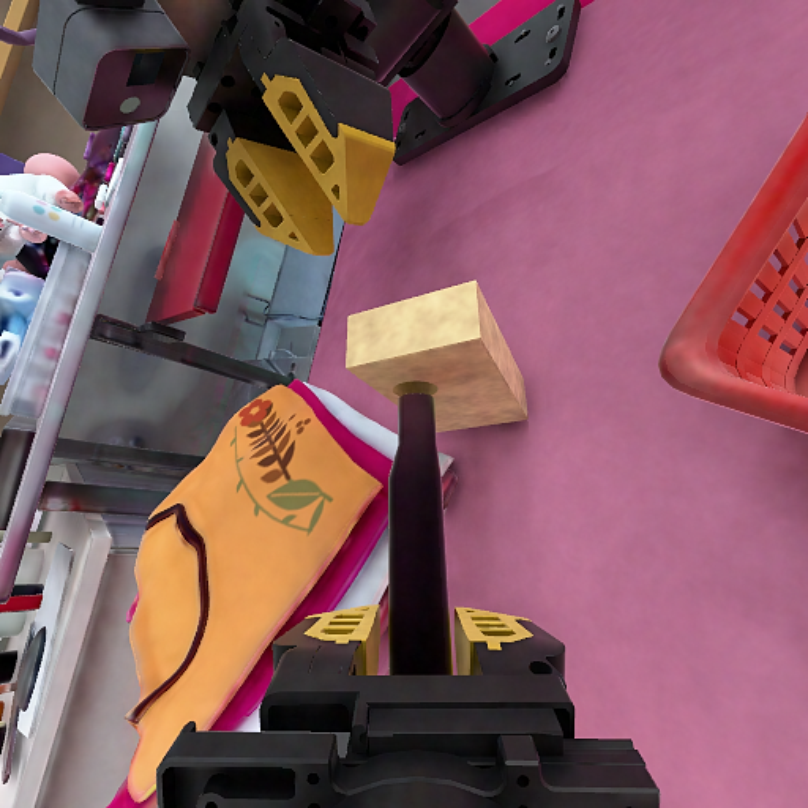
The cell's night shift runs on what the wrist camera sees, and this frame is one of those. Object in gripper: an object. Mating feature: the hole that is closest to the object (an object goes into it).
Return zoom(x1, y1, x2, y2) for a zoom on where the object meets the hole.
zoom(340, 310, 600, 570)
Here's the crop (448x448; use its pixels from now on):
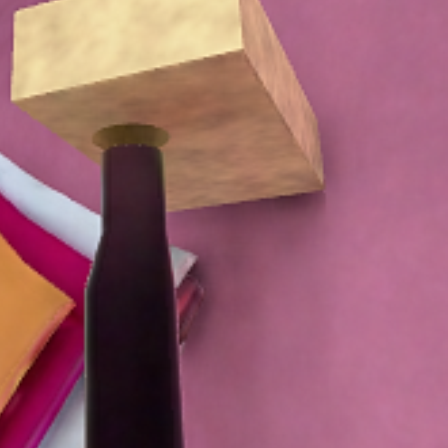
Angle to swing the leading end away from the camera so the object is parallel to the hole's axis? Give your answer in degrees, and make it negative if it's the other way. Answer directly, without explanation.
0
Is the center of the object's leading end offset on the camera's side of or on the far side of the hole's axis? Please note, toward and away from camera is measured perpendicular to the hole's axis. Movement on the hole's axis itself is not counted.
camera's side
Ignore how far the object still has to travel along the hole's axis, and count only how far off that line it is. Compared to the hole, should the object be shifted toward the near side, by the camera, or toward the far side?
Toward the far side, 16.9 mm.
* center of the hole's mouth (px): (130, 138)
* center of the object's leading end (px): (132, 153)
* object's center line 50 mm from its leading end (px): (132, 335)
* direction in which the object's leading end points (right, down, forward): [0.01, -0.94, 0.35]
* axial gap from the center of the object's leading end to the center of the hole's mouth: 11.4 mm
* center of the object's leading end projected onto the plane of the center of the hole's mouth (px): (131, 115)
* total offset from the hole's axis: 16.9 mm
